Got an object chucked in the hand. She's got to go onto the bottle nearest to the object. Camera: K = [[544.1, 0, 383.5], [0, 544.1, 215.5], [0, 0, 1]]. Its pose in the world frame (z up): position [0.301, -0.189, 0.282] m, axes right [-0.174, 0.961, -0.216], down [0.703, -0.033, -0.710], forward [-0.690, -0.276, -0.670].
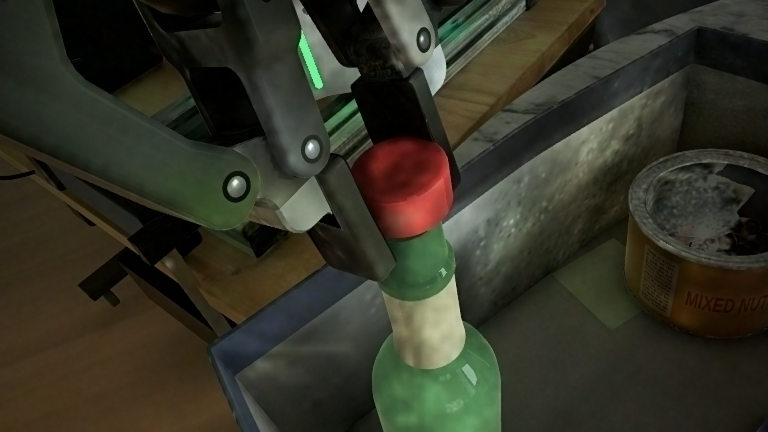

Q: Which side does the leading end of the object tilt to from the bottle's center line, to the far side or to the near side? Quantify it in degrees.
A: 2 degrees to the far side

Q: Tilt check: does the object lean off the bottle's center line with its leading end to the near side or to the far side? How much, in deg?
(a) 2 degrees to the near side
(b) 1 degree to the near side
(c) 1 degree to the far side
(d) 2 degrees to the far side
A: d

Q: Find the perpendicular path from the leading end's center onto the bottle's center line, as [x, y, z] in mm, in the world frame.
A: [0.4, -1.9, 0.0]

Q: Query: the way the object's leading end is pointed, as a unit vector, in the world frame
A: [-0.03, -0.02, -1.00]

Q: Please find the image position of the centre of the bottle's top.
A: (401, 214)

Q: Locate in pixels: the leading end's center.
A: (405, 202)

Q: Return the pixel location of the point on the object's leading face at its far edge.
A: (397, 172)

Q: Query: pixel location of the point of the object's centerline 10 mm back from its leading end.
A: (398, 175)

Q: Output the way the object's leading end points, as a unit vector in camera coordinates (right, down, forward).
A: [0.20, 0.69, 0.70]

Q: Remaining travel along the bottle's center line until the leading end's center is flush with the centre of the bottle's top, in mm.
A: 4.2 mm

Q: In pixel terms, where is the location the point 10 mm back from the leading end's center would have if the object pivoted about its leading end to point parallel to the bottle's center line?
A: (398, 174)

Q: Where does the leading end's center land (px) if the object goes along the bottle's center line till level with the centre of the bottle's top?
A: (408, 213)
